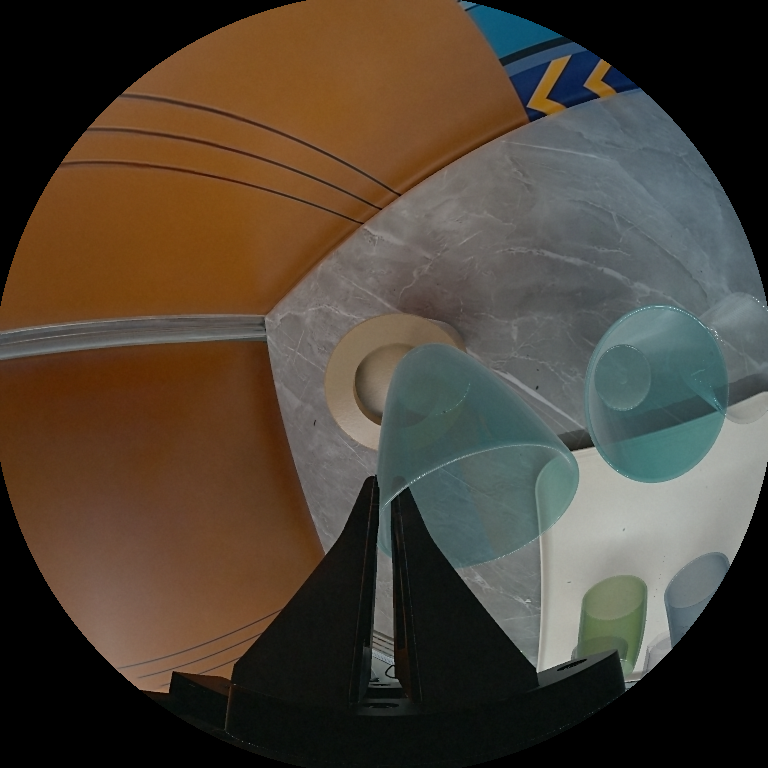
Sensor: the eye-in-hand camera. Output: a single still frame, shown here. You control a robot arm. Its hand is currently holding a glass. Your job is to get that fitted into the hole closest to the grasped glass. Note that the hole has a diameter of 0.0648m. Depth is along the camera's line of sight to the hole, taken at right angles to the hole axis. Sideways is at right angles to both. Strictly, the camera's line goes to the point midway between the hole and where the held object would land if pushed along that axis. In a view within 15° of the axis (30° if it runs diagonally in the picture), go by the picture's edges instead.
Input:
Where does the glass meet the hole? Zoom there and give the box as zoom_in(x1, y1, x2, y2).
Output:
zoom_in(250, 220, 600, 570)
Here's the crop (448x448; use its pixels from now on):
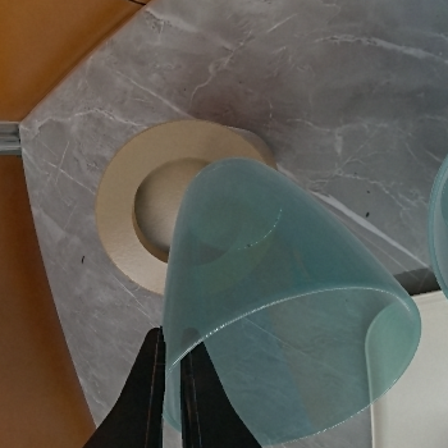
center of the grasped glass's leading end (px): (233, 205)
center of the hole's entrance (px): (188, 214)
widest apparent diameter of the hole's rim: 113 px
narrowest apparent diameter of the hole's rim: 109 px
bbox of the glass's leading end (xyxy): [182, 156, 283, 248]
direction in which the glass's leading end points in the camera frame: [-0.02, -0.46, 0.89]
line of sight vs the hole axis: 15 degrees

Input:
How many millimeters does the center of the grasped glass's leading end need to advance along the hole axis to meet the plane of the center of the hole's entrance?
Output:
Can't tell exactly at this size: probably 0 to 19 mm. A closer look would settle it.
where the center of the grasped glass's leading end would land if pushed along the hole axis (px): (230, 201)

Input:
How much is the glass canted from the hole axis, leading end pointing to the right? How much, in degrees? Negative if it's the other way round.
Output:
+6

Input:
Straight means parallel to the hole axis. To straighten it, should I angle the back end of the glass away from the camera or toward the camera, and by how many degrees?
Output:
Toward the camera, 12 degrees

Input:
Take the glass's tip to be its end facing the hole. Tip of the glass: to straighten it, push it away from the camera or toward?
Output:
Away
